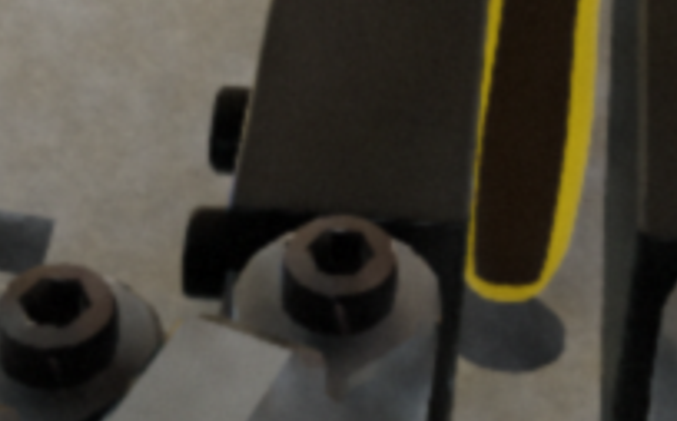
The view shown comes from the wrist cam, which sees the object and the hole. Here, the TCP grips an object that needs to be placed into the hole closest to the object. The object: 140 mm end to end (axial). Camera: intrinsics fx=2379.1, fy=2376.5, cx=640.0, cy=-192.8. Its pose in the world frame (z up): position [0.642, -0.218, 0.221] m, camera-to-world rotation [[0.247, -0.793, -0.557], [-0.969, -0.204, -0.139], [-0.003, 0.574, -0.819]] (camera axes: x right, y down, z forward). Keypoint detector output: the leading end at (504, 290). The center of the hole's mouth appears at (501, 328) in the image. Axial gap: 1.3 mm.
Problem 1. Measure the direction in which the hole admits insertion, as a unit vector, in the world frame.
[-1.00, 0.00, 0.00]
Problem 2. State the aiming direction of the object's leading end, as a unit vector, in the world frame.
[-0.98, -0.14, -0.13]
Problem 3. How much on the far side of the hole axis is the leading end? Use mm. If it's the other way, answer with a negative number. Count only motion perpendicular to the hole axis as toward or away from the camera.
3.4
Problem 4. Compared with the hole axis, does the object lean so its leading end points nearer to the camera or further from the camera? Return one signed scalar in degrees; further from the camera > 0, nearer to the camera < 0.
9
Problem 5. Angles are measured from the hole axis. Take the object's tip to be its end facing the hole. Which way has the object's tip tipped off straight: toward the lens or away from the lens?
Away from the lens, by 9°.
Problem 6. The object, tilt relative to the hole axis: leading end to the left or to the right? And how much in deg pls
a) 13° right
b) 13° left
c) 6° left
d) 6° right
d
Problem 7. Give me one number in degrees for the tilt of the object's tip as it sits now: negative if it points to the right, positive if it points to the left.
-6°
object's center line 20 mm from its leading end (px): (520, 153)
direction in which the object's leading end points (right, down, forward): [-0.11, 0.73, 0.68]
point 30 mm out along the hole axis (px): (577, 90)
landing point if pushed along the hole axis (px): (501, 299)
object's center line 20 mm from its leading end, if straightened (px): (553, 135)
